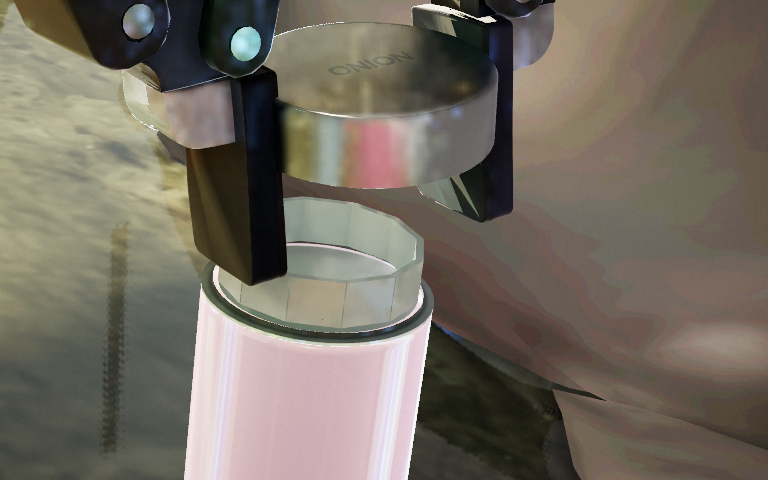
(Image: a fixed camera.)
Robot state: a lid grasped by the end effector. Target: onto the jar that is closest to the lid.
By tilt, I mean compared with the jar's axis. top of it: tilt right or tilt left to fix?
right
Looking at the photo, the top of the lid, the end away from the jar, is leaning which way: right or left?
left
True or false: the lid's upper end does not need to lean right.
false
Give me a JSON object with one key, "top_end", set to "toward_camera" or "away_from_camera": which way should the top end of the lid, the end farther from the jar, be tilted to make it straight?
{"top_end": "away_from_camera"}
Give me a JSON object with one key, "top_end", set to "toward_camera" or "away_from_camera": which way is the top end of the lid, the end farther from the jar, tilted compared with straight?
{"top_end": "toward_camera"}
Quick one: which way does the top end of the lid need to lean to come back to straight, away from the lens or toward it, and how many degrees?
Away from the lens, 4°
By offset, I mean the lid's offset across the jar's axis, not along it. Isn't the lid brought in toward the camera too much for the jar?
Yes
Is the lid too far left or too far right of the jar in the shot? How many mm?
Right, 5.4 mm
